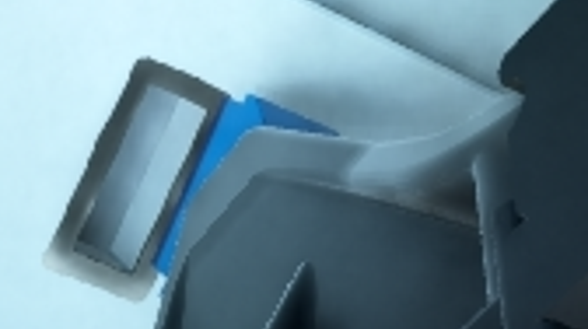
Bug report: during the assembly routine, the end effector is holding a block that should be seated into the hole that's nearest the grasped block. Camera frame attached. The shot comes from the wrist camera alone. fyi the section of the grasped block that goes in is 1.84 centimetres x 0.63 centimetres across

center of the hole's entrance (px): [141, 180]
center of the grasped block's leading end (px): [214, 190]
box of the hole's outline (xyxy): [70, 82, 211, 276]
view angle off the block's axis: 21 degrees
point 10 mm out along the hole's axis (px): [166, 200]
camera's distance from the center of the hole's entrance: 20.6 cm
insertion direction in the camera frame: [-0.31, -0.23, 0.92]
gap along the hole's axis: 12.0 mm
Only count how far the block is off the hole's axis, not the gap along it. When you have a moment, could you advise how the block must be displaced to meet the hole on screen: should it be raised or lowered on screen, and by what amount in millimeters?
Lowered, 1.1 mm
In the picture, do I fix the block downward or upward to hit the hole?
Fix it downward in the picture.
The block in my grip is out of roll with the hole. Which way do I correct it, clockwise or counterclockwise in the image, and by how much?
Clockwise, by 2°.
